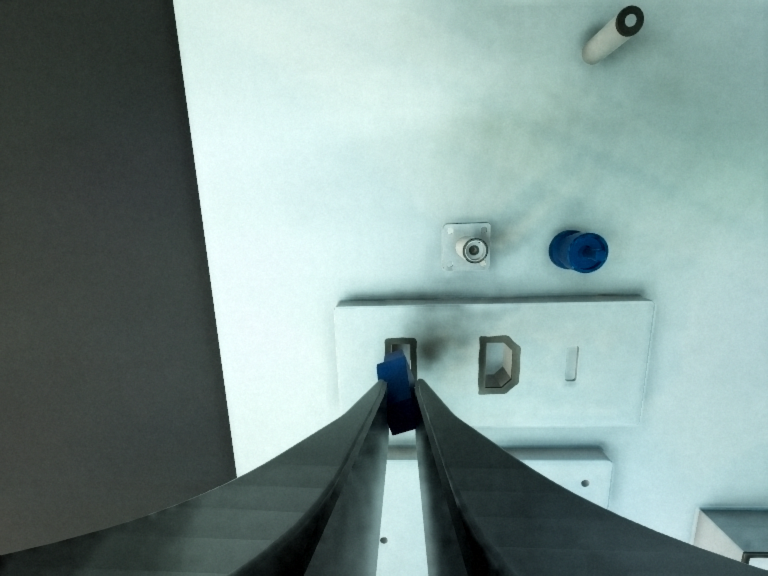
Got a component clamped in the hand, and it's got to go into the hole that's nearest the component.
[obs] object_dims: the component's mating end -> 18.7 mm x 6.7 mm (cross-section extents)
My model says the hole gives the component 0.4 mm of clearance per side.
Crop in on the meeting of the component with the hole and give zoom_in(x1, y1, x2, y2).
zoom_in(320, 300, 470, 450)
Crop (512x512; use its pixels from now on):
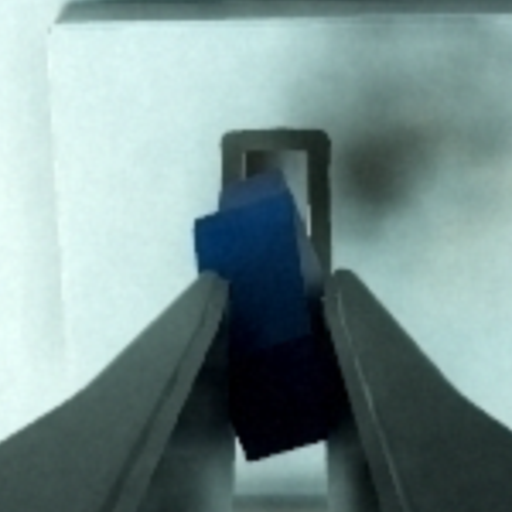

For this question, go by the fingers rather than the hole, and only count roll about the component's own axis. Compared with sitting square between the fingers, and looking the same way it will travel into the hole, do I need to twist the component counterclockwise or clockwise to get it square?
clockwise

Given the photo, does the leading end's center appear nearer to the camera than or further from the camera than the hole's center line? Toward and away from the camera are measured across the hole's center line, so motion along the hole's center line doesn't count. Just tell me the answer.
Nearer

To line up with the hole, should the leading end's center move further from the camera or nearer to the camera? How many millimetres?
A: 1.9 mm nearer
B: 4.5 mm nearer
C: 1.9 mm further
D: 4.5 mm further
C

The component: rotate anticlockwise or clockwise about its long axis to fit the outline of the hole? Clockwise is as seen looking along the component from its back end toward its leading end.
Clockwise

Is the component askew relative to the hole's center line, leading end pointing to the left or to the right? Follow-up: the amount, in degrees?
1° right

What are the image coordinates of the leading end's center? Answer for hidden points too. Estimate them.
(281, 254)

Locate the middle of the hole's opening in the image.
(276, 232)

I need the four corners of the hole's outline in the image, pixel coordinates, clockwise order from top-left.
(241, 150), (308, 149), (311, 311), (245, 311)

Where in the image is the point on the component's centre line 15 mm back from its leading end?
(280, 330)

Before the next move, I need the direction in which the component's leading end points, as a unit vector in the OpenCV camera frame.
[0.06, -0.22, 0.97]

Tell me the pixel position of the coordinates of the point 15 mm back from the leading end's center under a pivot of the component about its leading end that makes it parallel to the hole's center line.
(283, 327)

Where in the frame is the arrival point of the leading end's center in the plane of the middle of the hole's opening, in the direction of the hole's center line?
(280, 216)

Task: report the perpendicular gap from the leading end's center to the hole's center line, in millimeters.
2.0
